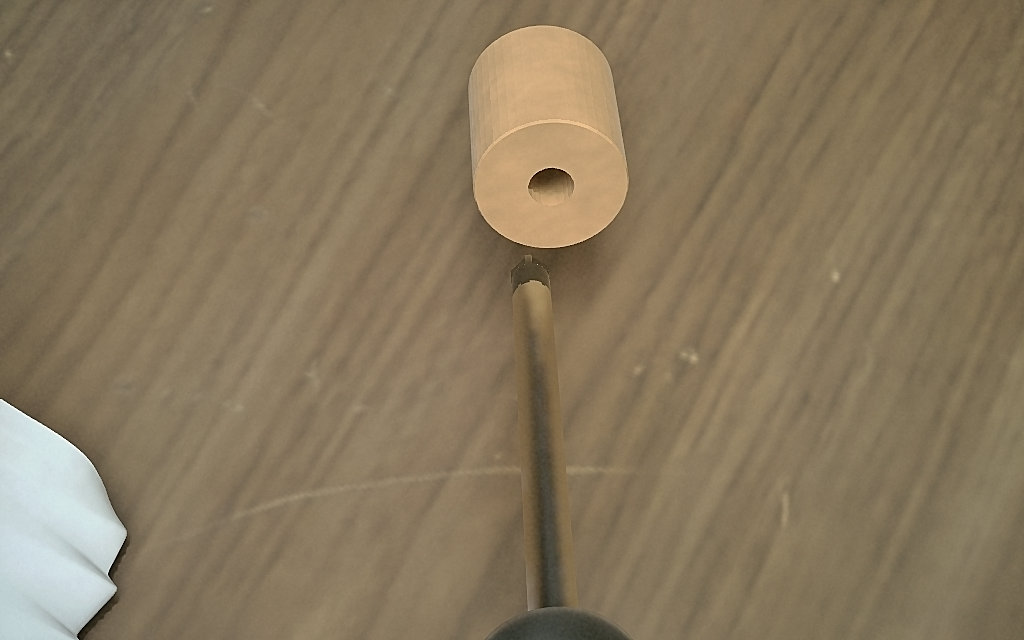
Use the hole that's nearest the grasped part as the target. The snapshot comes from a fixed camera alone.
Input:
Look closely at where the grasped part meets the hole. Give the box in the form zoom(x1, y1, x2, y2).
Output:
zoom(390, 170, 630, 410)
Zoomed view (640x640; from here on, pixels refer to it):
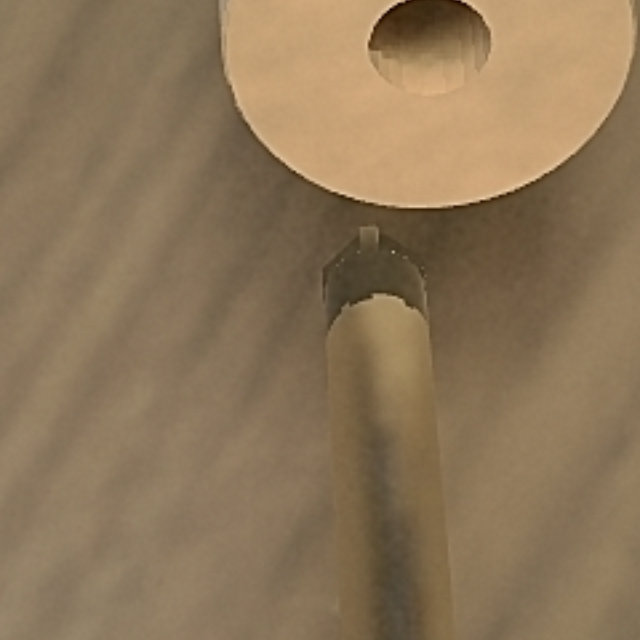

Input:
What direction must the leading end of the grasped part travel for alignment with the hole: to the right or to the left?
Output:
Right

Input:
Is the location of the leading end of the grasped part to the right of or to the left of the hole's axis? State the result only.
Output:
Left

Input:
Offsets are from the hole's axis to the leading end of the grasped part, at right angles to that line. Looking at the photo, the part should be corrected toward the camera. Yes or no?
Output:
Yes

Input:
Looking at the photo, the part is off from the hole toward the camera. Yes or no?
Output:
No

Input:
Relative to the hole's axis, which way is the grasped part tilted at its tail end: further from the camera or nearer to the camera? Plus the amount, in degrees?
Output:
Nearer, 9.4 deg

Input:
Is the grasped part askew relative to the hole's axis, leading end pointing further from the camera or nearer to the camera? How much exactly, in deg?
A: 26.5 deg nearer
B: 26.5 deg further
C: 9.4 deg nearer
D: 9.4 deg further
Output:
D
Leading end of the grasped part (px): (371, 241)
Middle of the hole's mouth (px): (429, 45)
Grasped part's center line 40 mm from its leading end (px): (393, 561)
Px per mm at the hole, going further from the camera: 12.3
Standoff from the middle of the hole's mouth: 10.0 mm
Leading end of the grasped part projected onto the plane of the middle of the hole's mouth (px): (363, 152)
